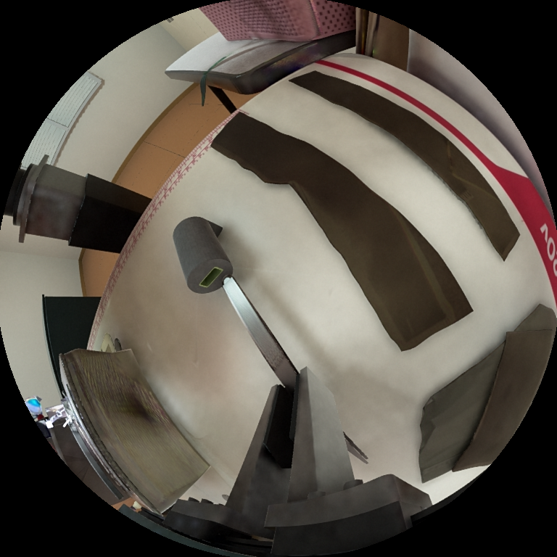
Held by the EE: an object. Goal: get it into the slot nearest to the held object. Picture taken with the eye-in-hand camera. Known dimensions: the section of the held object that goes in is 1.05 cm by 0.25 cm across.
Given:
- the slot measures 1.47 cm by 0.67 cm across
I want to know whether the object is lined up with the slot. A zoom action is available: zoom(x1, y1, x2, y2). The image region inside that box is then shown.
zoom(170, 220, 270, 320)
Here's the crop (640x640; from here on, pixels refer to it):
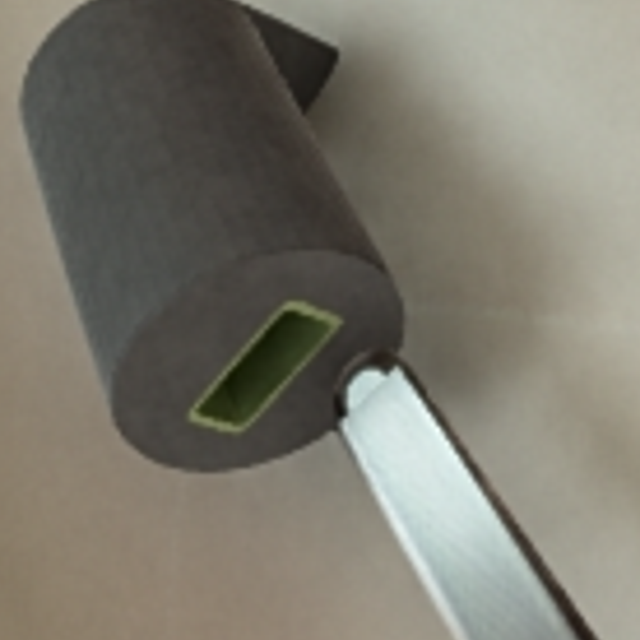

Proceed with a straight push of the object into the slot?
Not yet. Swing the object's rear end 3.6° left and 8.3° towards the camera, pivoting on its leading end. Twist it 2.3° counterclockwise, as seen from its rear end. Shift the object 7.9 mm left and 3.3 mm towards the camera. Then guide it straight in.

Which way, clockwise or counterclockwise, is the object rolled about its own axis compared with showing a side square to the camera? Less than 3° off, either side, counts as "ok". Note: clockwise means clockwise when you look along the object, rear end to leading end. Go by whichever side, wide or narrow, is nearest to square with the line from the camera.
counterclockwise
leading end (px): x=350, y=361
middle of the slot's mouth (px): x=263, y=369
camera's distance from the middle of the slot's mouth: 11.9 cm
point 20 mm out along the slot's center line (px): x=343, y=537
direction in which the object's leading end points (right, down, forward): [-0.57, -0.76, 0.32]
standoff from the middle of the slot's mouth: 1.3 mm
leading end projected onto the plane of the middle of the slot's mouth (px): x=345, y=351
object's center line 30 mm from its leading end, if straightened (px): x=490, y=616
